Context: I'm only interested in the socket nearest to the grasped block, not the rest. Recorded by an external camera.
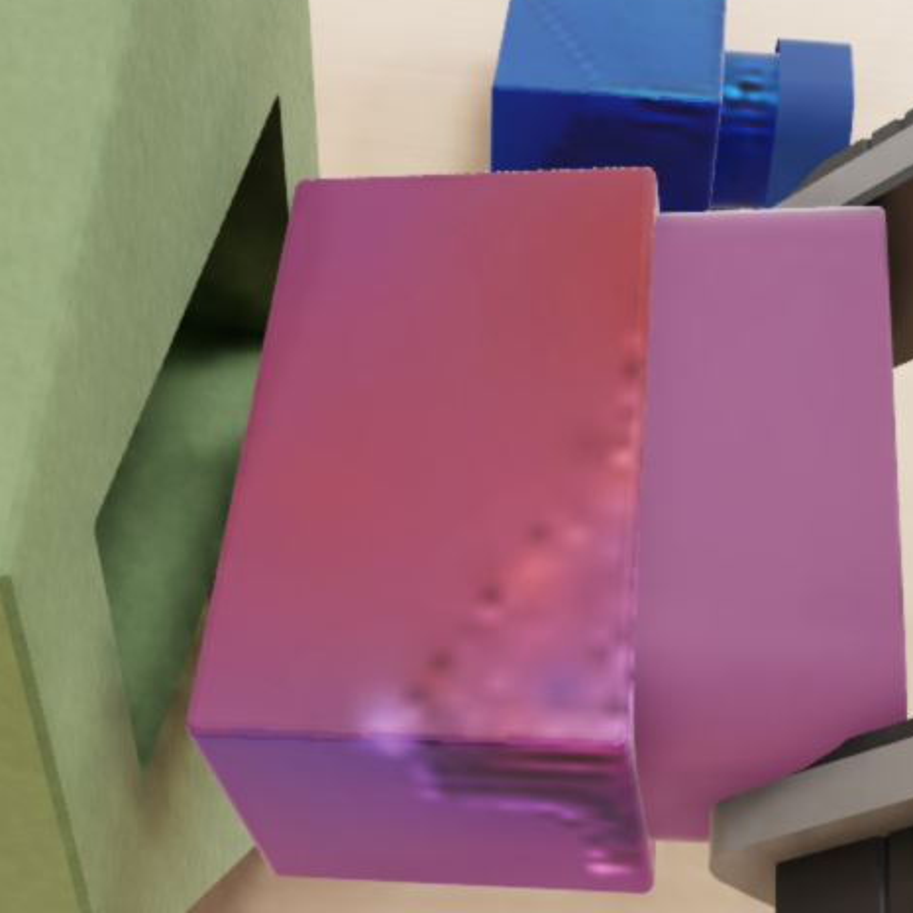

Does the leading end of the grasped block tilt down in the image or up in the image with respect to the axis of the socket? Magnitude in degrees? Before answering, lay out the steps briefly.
Leading end at (280, 517)
50 mm back along its center line: (801, 517)
If it were straight, that would be at (796, 580)
The difference has a component of 63.4 px up in the image
At about 10.7 px/mm, that's 63.4 / 10.7 = 5.9 mm
Its tail end leans asin(5.9 / 50) = 7° that way, so its leading end points down in the image
Answer: down, 7 degrees
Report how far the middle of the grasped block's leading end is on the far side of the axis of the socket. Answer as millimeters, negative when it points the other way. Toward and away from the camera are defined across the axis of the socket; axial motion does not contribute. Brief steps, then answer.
Leading end at (280, 517), socket at (214, 414)
Gap along the axis ≈ 8.1 mm
Pushed straight in, it lands at (201, 508)
Its miss has a component of 2.5 px toward the camera
Scale that way ≈ 2.51 px/mm
Offset = 2.5 / 2.51 = 1.0 mm
Answer: -1.0
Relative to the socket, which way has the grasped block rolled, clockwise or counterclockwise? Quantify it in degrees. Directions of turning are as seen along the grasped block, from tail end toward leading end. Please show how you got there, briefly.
Across its leading end, its midline runs from (228, 811) to (324, 275)
Matched to the socket, that would run from (210, 772) to (335, 319)
So it's rolled about 12° counterclockwise
Answer: counterclockwise, 12 degrees
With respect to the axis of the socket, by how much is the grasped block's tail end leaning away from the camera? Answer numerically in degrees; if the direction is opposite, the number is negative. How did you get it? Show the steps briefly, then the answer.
If it were straight, the grasped block would be seen about 78° from end-on
It's seen about 74° from end-on
Its tail end leans 78 - 74 = 4° toward the camera, so its leading end points away from the camera
Answer: -4
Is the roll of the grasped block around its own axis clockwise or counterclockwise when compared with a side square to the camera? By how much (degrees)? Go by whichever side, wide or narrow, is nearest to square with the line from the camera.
clockwise, 33 degrees
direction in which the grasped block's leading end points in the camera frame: [-0.98, 0.01, 0.21]
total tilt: 8 degrees
